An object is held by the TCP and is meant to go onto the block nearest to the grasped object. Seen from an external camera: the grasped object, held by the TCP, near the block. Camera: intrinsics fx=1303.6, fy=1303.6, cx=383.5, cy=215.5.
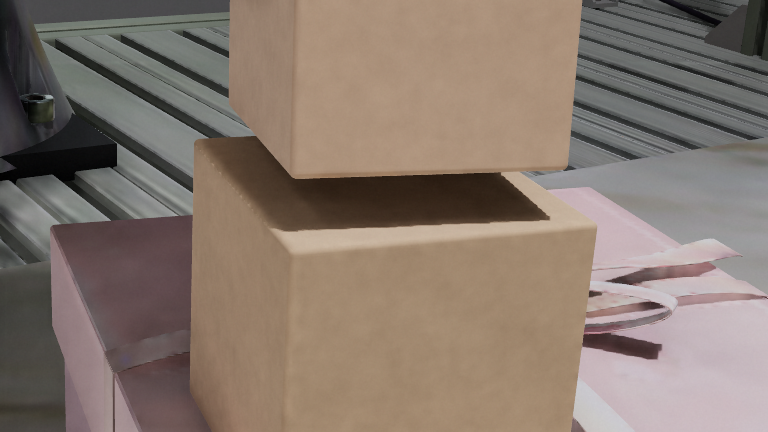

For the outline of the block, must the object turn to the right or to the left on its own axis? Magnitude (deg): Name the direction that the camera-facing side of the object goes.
right, 5.7°
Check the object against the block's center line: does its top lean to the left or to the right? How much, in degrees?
left, 1.2°
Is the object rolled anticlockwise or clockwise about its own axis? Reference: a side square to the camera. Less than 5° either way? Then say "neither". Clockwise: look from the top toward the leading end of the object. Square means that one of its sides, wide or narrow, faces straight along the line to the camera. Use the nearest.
anticlockwise
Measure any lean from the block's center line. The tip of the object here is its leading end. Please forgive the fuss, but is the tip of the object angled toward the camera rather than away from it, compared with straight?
Yes
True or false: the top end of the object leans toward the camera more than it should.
False
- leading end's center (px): (385, 136)
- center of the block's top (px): (383, 177)
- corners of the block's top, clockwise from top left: (191, 137), (452, 124), (603, 223), (289, 250)
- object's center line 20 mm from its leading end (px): (391, 9)
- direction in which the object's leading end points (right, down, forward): [-0.05, 0.96, 0.28]
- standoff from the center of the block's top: 7 mm
